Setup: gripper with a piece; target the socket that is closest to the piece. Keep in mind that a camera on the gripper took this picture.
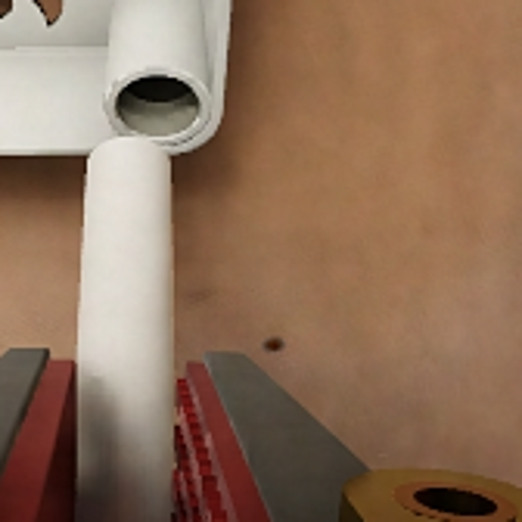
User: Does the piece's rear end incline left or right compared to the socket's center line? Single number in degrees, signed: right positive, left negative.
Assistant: +1
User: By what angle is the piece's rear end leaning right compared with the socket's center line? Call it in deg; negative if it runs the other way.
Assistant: +1
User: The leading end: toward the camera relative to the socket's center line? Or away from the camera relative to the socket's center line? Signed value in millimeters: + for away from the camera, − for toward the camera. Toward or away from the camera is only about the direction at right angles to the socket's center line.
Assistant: +4.0
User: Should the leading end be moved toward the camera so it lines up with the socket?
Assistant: yes
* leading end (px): [129, 165]
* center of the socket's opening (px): [157, 108]
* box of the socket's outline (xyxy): [116, 77, 199, 138]
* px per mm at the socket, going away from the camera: 5.0
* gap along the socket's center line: 8.8 mm
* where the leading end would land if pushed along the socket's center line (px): [130, 127]
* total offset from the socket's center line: 5.6 mm
